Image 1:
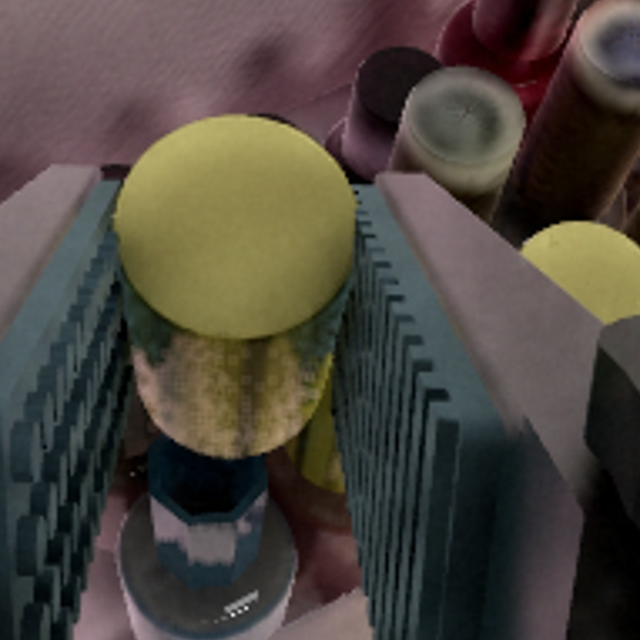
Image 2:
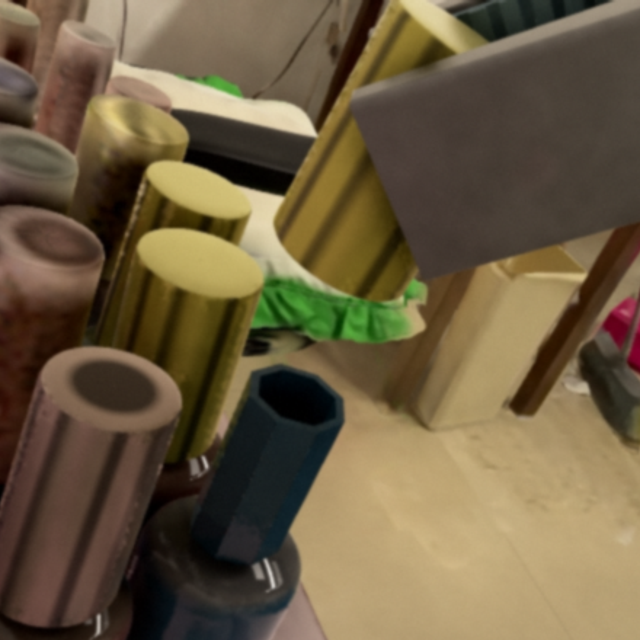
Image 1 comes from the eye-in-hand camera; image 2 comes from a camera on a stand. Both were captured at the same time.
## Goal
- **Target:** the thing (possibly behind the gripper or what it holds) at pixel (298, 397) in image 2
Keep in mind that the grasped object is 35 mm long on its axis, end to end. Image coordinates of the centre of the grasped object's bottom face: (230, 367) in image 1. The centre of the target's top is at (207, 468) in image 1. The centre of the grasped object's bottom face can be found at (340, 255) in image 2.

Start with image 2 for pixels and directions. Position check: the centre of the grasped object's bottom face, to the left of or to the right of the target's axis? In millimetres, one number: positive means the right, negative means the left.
-3

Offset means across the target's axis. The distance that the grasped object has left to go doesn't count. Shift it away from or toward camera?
Toward

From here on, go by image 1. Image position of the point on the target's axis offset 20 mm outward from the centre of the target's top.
(207, 406)

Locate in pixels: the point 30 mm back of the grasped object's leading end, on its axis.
(235, 249)

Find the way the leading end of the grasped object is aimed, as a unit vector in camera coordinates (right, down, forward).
[-0.01, 0.26, 0.96]

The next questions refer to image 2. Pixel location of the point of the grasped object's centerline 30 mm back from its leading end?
(447, 75)

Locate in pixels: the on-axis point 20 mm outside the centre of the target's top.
(346, 295)

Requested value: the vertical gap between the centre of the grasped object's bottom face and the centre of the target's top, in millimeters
24 mm

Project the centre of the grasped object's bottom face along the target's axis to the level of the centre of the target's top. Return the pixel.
(283, 382)

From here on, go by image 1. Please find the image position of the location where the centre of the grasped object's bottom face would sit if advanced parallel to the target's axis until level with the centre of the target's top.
(226, 448)

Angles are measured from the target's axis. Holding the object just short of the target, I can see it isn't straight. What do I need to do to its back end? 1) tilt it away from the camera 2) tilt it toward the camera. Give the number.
1

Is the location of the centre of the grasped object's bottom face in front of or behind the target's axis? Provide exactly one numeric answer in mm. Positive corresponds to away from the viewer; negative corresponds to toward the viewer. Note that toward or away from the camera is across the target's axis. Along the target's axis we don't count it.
3

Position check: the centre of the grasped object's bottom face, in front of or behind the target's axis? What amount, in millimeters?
Behind, 3 mm

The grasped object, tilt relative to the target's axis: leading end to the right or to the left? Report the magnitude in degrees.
0°
